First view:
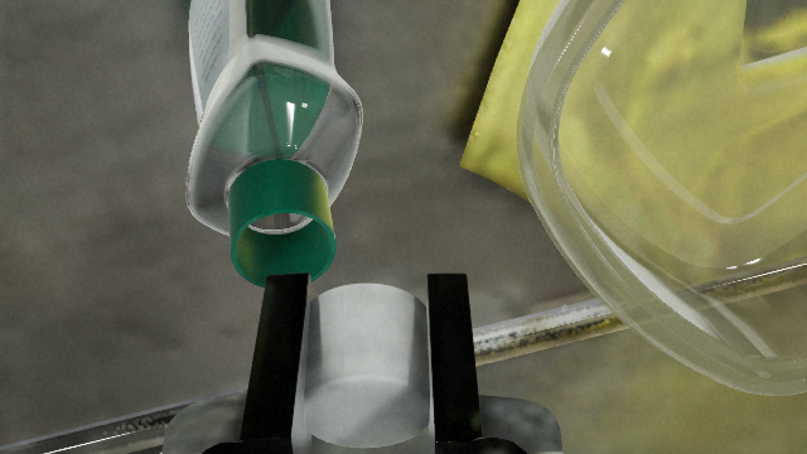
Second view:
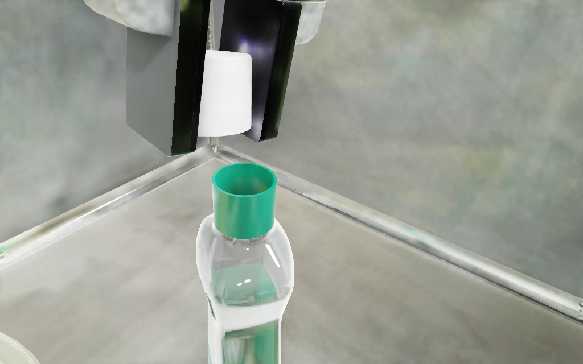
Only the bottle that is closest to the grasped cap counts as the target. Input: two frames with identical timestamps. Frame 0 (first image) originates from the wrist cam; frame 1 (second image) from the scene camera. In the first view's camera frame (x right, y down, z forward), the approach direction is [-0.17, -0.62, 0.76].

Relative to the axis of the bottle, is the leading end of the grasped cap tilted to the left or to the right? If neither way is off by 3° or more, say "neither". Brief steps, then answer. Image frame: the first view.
Leading end at (365,322)
10 mm back along its center line: (365,370)
If it were straight, that would be at (373,364)
The difference has a component of 8.5 px to the left
At about 5.94 px/mm, that's 8.5 / 5.94 = 1.4 mm
Its tail end leans asin(1.4 / 10) = 8° that way, so its leading end points to the right
Final answer: right

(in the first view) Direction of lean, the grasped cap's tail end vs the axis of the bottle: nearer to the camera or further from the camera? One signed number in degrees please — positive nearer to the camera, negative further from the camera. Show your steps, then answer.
Leading end at (365,322)
10 mm back along its center line: (365,370)
If it were straight, that would be at (373,364)
The difference has a component of 6.2 px further from the camera
At about 4.01 px/mm, that's 6.2 / 4.01 = 1.5 mm
Its tail end leans asin(1.5 / 10) = 9° that way, so its leading end points nearer to the camera
Final answer: -9

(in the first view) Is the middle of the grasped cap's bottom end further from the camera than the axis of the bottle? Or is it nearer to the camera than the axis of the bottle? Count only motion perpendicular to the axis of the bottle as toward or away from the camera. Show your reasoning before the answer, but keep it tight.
The first view: leading end at (365,322), bottle at (283,250)
The second view: leading end at (207,125), bottle at (244,178)
Let g be the gap along the axis, d the offset away from the first view's camera, and s the offset to the right in the first view
s ≈ 12.7 mm
In the first view it looks 14.2 mm out along the axis: 0.65 g + 0.76 d - 0.04 s = 14.2
In the second view it looks -9.8 mm across the axis (right is positive): -0.68 d - 0.73 s = -9.8
Solving: g = 21.7 mm, d = 0.8 mm
Final answer: further
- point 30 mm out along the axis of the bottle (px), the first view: (297,366)
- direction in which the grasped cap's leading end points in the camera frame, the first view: [-0.03, -0.75, 0.66]
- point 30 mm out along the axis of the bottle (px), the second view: (245,86)
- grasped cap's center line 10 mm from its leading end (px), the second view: (207,87)
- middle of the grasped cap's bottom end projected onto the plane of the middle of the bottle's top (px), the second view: (210,193)
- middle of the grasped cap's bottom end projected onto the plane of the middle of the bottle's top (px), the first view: (349,243)

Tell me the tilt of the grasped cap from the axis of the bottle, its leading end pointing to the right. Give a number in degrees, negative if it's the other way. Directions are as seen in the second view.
-1

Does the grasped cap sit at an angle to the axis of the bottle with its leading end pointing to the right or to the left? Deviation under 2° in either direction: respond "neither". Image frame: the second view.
neither

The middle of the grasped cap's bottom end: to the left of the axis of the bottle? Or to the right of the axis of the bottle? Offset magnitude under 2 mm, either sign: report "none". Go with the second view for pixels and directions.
left

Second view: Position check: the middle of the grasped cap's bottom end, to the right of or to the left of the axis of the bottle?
left
